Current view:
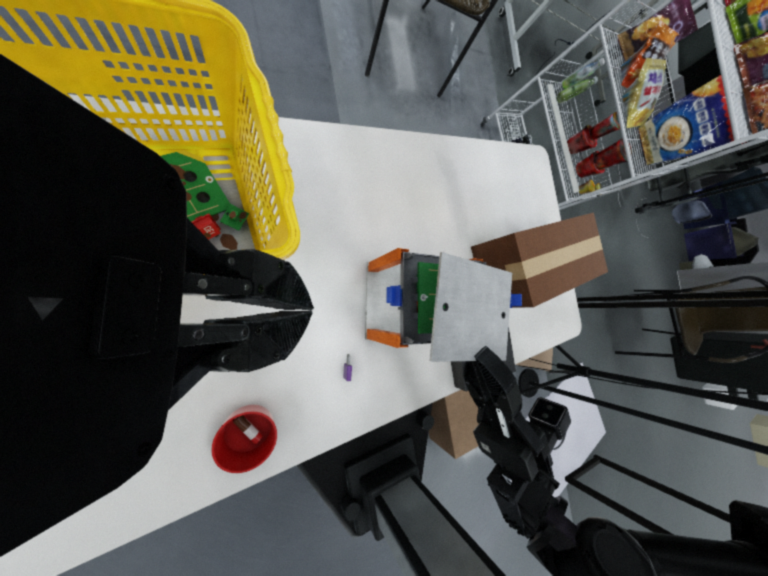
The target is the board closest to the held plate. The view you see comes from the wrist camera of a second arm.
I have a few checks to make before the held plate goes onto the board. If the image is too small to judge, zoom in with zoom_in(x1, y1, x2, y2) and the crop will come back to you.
zoom_in(400, 190, 570, 360)
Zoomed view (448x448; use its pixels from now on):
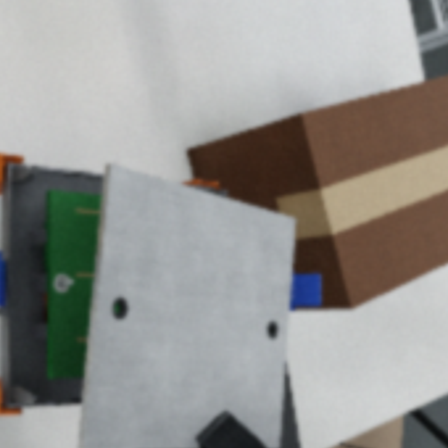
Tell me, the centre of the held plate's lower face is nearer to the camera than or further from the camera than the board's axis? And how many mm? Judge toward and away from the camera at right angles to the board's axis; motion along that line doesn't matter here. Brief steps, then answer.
Leading end at [196, 319], board at [146, 285]
Gap along the axis ≈ 45.6 mm
Pushed straight on, it lands at [136, 319]
Its miss has a component of 11.9 px nearer to the camera
Scale that way ≈ 1.4 px/mm
Offset = 11.9 / 1.4 = 8.5 mm
Answer: 8.5 mm nearer
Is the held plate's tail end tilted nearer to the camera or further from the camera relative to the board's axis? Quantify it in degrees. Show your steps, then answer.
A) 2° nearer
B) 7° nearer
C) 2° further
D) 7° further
If it were straight, the held plate would be seen about 45° from end-on
It's seen about 52° from end-on
Its tail end leans 52 - 45 = 7° further from the camera, so its leading end points nearer to the camera
Answer: D
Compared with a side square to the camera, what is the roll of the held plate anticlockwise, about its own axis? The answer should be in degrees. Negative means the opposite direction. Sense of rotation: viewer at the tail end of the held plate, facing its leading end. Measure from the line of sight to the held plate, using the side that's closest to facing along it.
-2
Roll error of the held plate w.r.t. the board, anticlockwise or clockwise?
Clockwise
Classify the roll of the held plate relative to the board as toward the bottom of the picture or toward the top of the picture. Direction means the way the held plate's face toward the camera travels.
Up
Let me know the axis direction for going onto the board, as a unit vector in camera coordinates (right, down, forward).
[-0.41, 0.08, 0.91]
